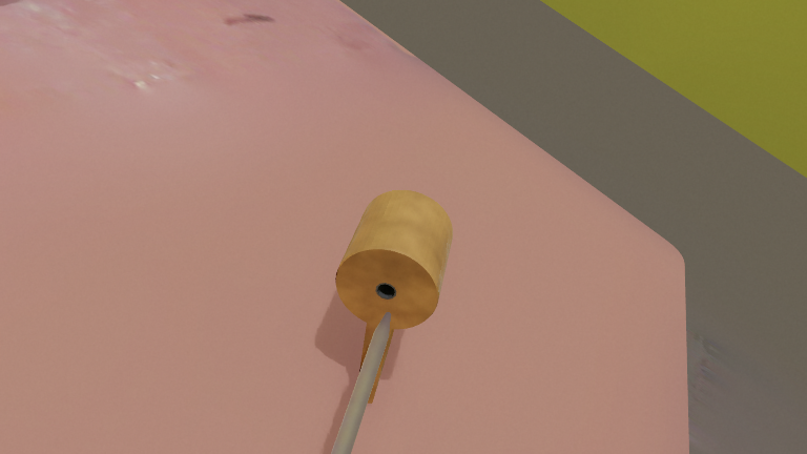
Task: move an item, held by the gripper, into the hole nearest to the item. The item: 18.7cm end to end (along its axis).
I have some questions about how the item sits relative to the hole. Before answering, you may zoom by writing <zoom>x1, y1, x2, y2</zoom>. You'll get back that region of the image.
<zoom>330, 250, 470, 390</zoom>
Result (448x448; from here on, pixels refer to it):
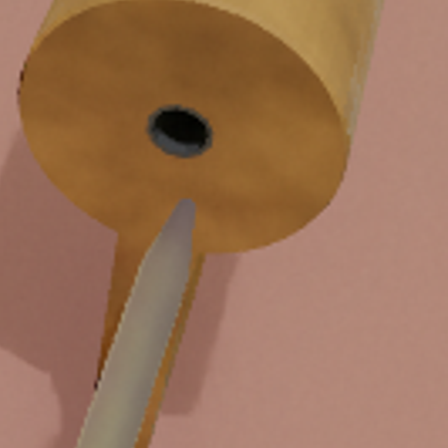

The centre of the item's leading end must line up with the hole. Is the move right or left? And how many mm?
left, 2.6 mm

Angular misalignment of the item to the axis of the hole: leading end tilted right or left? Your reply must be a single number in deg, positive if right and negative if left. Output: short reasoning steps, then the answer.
Leading end at (187, 204)
20 mm back along its center line: (126, 384)
If it were straight, that would be at (130, 381)
The difference has a component of 2.9 px left
At about 12.96 px/mm, that's 2.9 / 12.96 = 0.2 mm
Its back end leans asin(0.2 / 20) = 1° that way, so its leading end points right
Answer: 1

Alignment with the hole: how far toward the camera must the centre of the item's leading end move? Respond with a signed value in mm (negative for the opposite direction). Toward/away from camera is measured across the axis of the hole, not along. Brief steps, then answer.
Leading end at (187, 204), hole at (179, 131)
Gap along the axis ≈ 3.5 mm
Pushed straight in, it lands at (195, 177)
Its miss has a component of 38.5 px away from the camera
Scale that way ≈ 8.47 px/mm
Offset = 38.5 / 8.47 = 4.5 mm
Answer: 4.5
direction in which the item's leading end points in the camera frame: [0.21, -0.58, 0.79]
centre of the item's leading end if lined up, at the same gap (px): (170, 158)
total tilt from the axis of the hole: 2°
